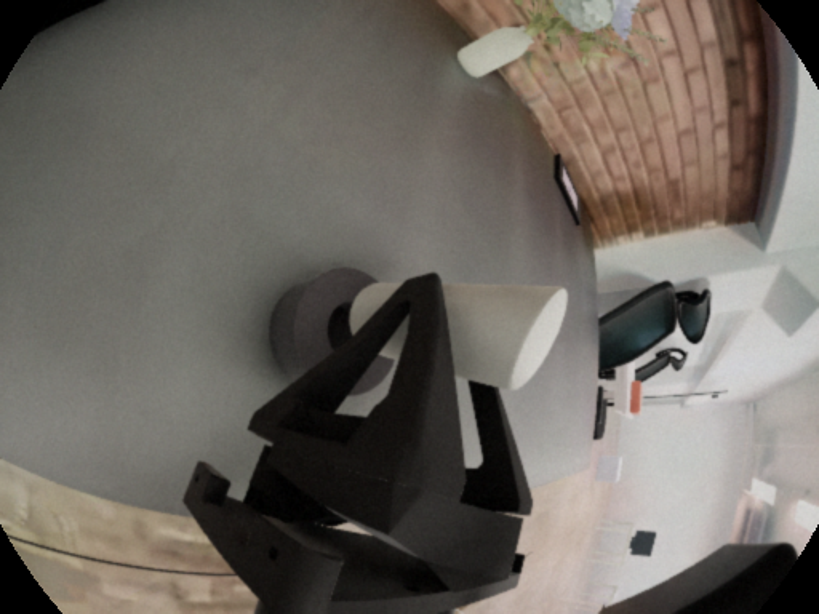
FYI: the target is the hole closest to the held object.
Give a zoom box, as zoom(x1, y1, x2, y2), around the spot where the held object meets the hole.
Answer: zoom(240, 90, 660, 510)
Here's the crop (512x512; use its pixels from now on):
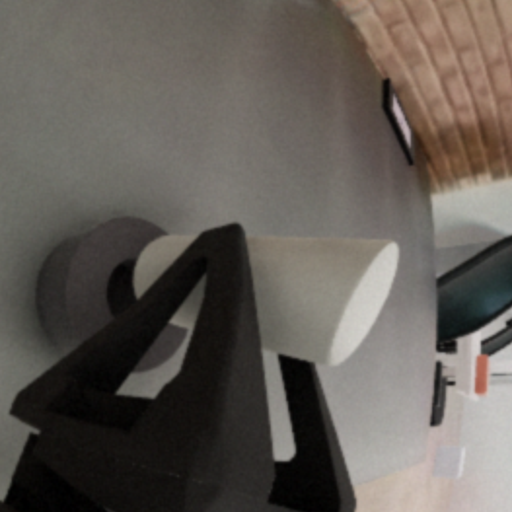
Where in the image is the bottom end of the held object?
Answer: (168, 278)
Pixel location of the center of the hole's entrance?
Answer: (138, 294)
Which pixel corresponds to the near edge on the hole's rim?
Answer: (106, 298)
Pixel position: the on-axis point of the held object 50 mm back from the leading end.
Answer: (266, 292)
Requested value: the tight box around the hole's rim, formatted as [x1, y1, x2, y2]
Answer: [106, 257, 166, 331]
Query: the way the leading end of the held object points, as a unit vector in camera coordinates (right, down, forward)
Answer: [-0.67, -0.06, 0.74]
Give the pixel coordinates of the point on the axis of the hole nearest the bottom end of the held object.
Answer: (183, 289)
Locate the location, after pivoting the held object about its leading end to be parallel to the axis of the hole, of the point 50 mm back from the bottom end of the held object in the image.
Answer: (271, 263)
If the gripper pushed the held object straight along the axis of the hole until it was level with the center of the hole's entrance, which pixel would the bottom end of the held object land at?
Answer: (123, 284)
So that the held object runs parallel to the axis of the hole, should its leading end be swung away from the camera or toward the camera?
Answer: Toward
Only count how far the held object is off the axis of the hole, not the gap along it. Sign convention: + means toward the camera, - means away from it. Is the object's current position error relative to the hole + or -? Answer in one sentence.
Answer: The error is +.
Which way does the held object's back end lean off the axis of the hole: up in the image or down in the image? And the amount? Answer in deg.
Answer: Down, 10°
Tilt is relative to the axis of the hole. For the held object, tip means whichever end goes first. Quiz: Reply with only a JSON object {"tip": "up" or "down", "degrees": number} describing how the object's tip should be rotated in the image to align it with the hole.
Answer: {"tip": "down", "degrees": 10}
